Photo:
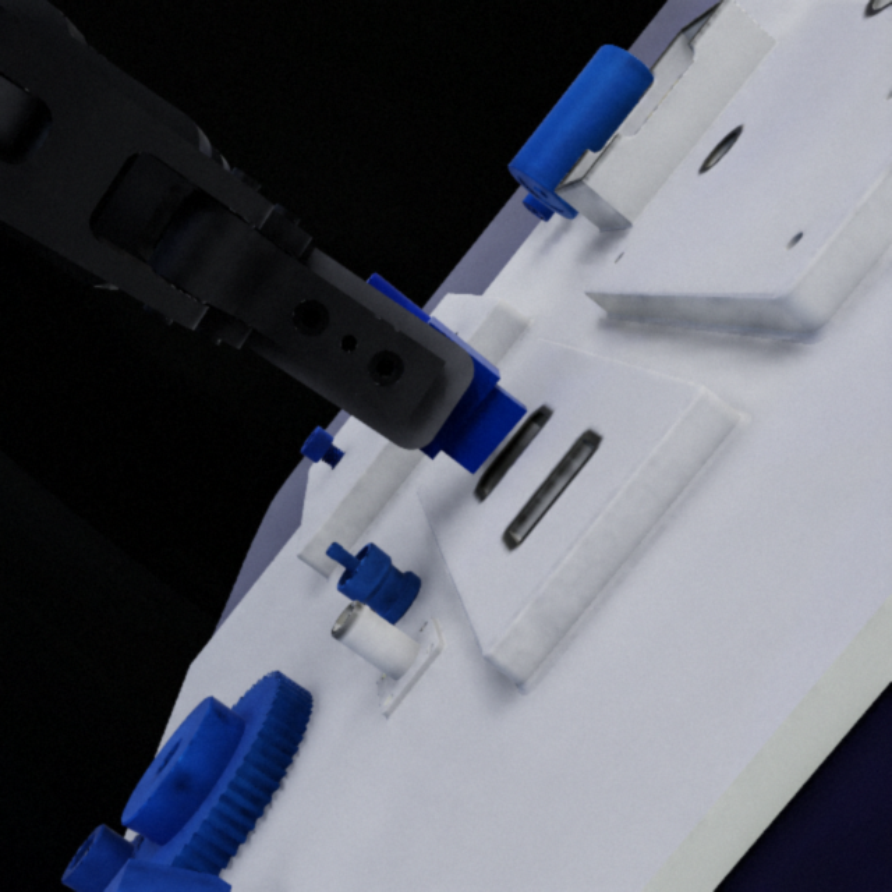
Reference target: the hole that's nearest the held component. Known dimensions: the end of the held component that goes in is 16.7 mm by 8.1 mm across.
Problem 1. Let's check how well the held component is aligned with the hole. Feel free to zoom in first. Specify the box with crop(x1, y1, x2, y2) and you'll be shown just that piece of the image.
crop(440, 360, 610, 530)
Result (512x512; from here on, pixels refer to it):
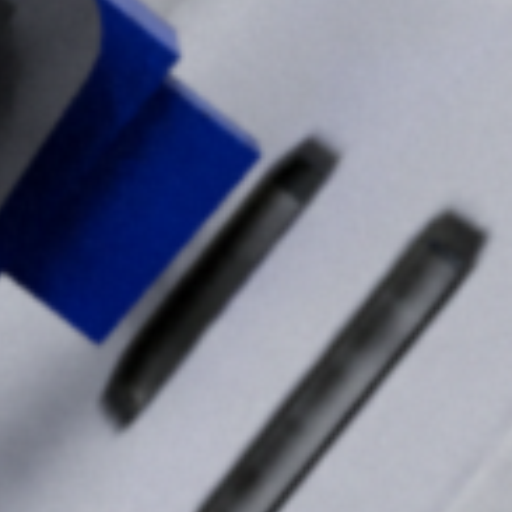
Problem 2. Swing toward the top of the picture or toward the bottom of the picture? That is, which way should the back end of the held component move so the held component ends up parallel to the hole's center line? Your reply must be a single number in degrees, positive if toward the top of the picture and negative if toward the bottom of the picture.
0
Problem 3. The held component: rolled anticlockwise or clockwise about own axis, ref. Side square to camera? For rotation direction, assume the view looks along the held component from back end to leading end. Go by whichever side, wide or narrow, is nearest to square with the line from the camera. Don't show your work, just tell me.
clockwise
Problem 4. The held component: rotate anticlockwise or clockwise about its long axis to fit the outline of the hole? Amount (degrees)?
anticlockwise, 8°
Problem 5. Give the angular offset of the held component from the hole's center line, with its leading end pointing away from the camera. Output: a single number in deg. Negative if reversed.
-4
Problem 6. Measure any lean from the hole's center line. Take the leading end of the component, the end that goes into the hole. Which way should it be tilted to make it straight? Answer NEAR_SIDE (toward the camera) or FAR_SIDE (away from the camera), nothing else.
FAR_SIDE
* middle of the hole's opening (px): [214, 277]
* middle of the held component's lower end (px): [179, 240]
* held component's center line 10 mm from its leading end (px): [62, 147]
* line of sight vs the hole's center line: 76°
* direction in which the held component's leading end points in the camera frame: [0.78, 0.62, 0.11]
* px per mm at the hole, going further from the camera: 3.6
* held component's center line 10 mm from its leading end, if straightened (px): [63, 149]
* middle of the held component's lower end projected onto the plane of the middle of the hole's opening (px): [221, 273]
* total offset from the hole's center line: 0.9 mm
